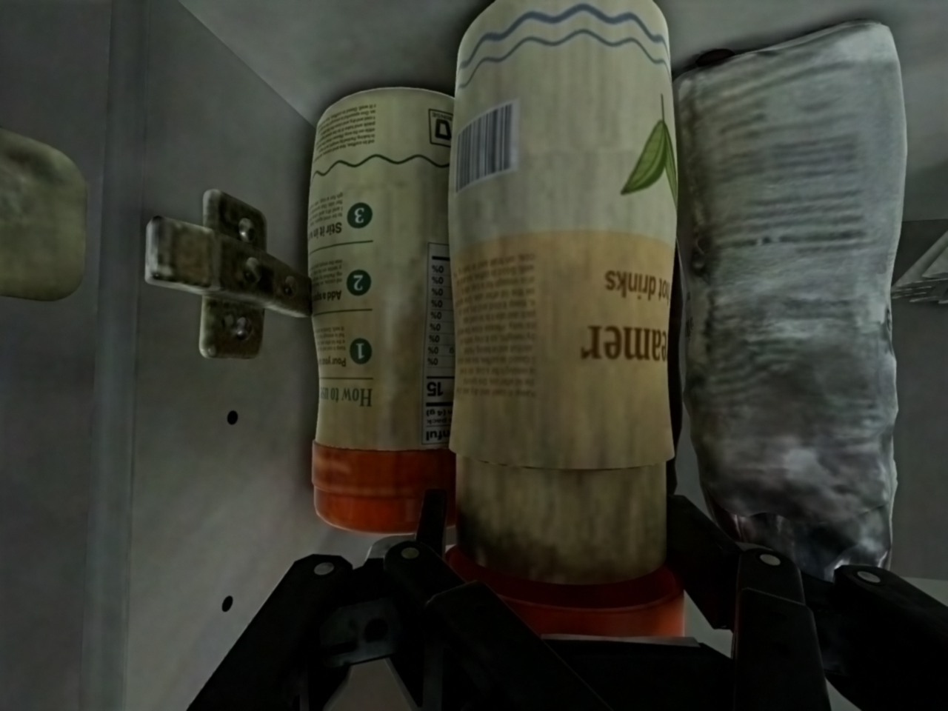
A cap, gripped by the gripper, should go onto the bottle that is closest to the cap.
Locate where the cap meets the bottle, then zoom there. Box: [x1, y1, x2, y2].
[350, 231, 830, 711]
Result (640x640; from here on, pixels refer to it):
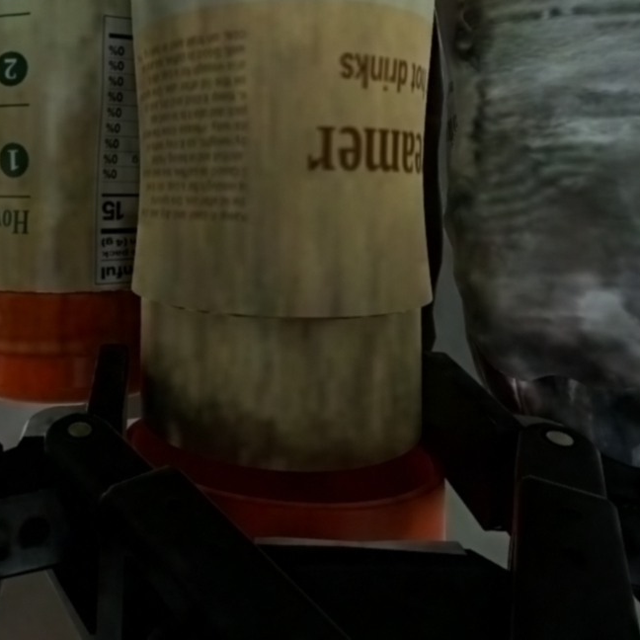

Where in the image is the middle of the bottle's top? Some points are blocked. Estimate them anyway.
[276, 410]

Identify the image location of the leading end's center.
[276, 441]

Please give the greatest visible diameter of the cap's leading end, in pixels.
324

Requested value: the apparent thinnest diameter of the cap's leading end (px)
101

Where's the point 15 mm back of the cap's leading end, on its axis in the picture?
[275, 507]

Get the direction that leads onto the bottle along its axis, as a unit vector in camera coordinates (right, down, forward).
[0.01, -1.00, 0.04]

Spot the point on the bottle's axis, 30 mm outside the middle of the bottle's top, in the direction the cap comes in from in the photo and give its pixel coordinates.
[277, 532]

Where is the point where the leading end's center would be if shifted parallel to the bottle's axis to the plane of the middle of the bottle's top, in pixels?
[276, 419]

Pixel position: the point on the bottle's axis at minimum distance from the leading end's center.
[276, 431]

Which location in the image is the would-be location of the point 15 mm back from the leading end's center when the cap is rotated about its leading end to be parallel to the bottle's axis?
[276, 504]

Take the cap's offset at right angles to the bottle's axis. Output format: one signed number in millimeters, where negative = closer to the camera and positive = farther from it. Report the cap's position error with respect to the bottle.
-6

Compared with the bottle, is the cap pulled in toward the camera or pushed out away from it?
Pulled in

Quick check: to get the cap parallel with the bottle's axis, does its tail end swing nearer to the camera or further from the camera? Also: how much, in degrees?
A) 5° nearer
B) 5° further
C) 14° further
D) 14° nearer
B

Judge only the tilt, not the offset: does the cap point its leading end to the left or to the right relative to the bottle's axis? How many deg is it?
1° right
